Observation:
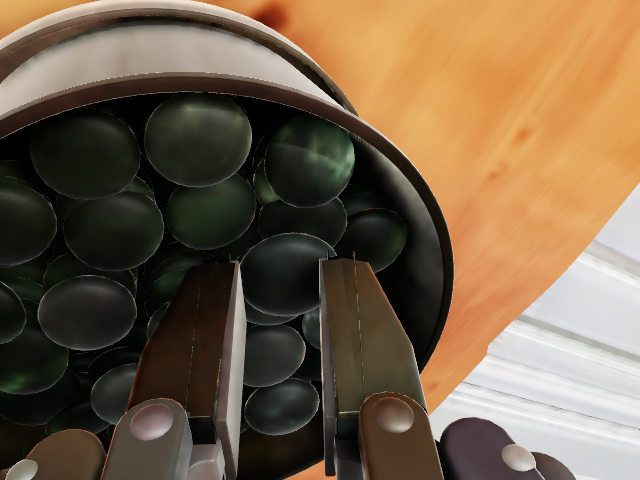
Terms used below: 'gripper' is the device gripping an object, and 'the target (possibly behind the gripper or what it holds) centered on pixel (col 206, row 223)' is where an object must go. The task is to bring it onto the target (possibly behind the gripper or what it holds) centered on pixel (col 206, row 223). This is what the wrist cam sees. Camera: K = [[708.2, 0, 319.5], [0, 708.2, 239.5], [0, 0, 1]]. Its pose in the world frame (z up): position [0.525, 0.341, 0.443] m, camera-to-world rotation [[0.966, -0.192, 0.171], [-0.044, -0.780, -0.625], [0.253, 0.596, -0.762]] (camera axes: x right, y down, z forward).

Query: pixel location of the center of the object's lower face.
(288, 269)
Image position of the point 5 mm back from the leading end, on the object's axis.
(291, 286)
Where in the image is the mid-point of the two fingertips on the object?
(281, 277)
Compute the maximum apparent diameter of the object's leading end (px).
102
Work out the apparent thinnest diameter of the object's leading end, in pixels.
76
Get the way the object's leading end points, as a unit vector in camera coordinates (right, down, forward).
[-0.15, -0.62, 0.77]
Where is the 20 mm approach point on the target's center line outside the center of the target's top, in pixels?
(220, 281)
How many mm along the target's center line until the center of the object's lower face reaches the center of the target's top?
19.6 mm
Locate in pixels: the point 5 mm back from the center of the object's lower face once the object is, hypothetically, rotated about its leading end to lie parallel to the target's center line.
(293, 285)
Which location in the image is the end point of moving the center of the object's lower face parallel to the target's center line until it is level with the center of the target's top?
(269, 215)
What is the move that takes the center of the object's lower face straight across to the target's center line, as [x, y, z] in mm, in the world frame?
[-14.0, 0.9, 0.0]
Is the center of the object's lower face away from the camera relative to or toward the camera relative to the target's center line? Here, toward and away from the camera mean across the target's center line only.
Away
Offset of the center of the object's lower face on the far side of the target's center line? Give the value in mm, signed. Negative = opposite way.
2.5
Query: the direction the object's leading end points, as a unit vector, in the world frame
[0.10, 0.01, -0.99]
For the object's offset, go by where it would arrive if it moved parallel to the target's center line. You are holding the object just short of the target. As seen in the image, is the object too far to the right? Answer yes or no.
Yes
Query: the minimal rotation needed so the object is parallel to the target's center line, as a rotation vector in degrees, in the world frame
[-1, 6, 0]
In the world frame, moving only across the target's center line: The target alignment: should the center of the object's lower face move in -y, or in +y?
+y
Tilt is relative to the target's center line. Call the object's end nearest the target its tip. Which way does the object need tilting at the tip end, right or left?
Left
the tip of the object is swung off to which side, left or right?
right
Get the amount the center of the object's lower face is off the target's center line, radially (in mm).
14.1
